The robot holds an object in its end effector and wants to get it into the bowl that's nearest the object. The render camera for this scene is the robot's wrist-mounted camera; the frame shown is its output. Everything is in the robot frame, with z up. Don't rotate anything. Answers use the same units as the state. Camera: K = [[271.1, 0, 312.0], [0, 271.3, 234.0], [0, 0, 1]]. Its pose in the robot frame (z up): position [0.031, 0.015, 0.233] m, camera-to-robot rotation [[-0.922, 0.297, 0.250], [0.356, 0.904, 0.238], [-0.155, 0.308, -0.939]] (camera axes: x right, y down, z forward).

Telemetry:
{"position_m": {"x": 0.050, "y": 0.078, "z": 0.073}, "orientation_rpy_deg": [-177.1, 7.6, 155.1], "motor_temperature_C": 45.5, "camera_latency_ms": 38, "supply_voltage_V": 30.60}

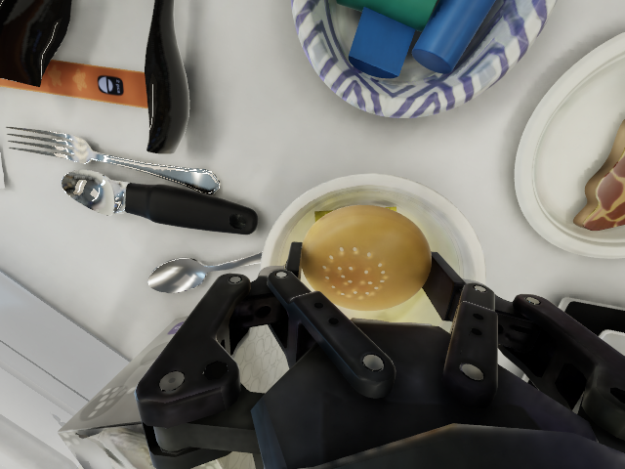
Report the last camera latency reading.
38 ms

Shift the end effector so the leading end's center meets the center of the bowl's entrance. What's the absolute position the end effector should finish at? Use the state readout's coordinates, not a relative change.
{"x": 0.057, "y": 0.107, "z": 0.051}

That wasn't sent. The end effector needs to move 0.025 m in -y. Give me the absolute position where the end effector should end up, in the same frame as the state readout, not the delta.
{"x": 0.050, "y": 0.053, "z": 0.073}
